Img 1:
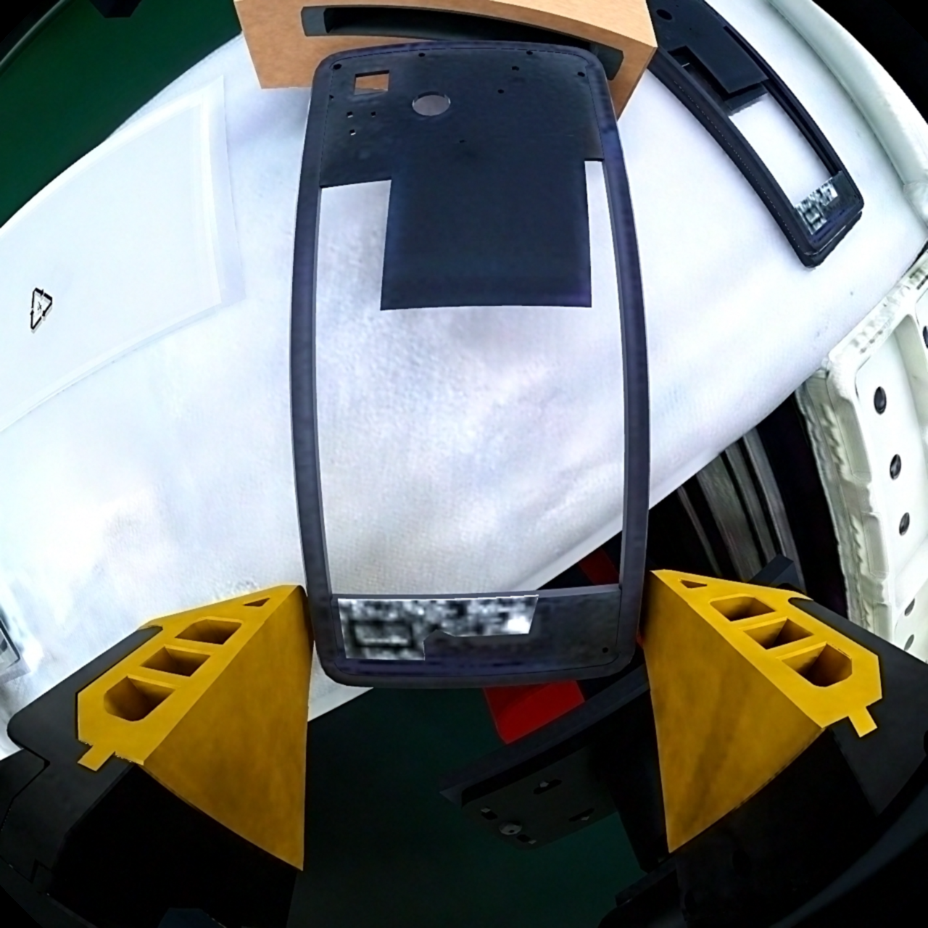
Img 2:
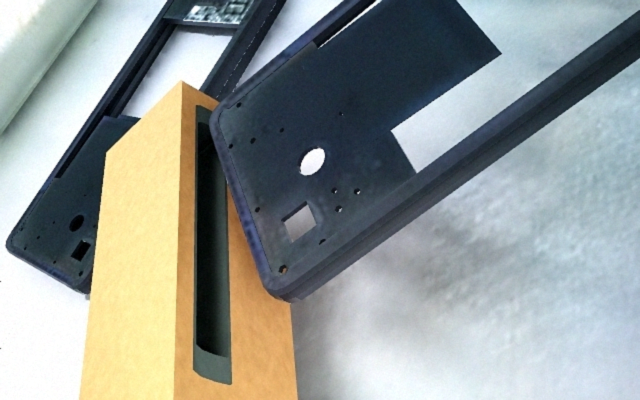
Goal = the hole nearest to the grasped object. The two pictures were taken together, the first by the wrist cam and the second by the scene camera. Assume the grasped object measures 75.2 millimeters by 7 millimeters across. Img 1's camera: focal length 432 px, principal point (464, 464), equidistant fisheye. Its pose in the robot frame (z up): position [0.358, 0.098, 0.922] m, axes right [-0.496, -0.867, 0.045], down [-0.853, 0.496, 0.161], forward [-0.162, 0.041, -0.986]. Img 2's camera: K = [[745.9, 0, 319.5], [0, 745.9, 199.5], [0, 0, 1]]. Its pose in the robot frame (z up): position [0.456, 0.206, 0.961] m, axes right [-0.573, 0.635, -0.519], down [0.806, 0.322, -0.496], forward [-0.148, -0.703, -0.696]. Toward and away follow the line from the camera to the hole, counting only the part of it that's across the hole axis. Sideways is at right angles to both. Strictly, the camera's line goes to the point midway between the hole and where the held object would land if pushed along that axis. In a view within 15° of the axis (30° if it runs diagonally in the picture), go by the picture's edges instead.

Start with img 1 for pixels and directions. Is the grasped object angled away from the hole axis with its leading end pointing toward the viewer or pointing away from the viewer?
toward
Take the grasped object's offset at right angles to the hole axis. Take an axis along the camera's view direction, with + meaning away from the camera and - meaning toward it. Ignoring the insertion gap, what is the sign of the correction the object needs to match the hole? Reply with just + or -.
-
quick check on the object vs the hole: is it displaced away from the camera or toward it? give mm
away from the camera, 0.7 mm
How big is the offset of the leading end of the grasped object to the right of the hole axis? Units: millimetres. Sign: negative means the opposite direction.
+2.7
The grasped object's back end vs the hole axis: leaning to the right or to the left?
right
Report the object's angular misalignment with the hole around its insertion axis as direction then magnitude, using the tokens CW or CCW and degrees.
CCW 4
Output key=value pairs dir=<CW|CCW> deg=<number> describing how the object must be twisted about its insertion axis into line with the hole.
dir=CW deg=4
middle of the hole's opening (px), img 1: (457, 27)
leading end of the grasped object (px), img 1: (458, 46)
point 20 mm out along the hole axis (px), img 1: (441, 58)
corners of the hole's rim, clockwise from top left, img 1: (322, 7), (601, 46), (590, 71), (326, 33)
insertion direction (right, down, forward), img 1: [0.18, -0.98, 0.10]
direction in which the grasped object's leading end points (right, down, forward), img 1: [-0.03, -0.99, -0.11]
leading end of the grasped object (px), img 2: (237, 204)
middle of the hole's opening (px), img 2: (211, 226)
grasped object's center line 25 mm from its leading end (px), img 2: (308, 149)
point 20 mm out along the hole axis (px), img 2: (258, 190)
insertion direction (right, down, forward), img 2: [-0.69, 0.50, 0.52]
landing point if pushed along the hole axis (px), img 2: (215, 221)
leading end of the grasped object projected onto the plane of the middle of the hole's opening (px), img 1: (465, 32)
